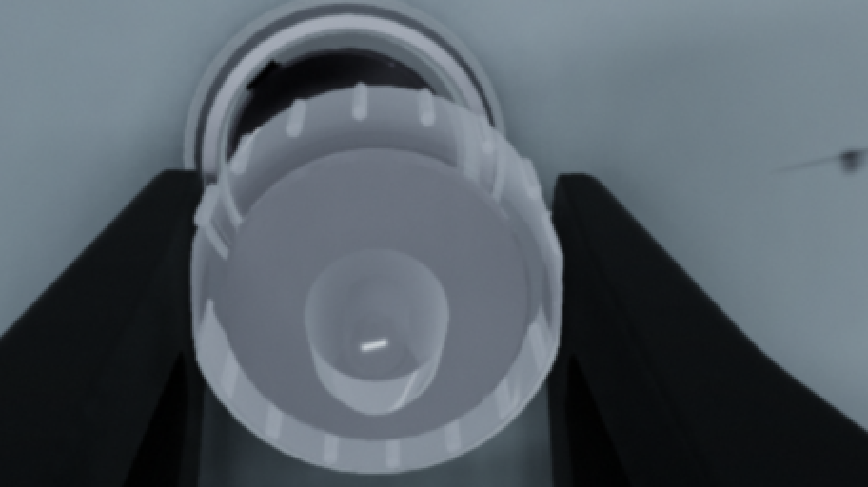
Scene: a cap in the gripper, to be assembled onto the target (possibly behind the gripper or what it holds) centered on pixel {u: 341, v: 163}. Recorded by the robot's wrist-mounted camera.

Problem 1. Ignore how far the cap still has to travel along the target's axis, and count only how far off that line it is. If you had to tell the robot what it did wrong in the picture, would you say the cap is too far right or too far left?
I'd say it's too far right.
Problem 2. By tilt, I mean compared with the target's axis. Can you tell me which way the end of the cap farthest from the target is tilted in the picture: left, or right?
Left
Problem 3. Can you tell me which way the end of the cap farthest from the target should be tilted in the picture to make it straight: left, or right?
Right
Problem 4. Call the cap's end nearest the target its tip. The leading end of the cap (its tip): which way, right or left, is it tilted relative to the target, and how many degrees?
Right, 3°
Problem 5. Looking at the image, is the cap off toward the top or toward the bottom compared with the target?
It's off toward the bottom of the image.
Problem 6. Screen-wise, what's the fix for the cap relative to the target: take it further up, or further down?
Take it further up on the screen.
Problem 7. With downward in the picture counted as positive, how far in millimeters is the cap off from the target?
+7.6 mm
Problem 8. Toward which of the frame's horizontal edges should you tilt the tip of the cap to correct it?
Toward the bottom edge
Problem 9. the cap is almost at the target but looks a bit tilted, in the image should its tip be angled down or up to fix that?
its tip should be angled down.
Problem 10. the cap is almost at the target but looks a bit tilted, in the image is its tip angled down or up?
its tip is angled up.
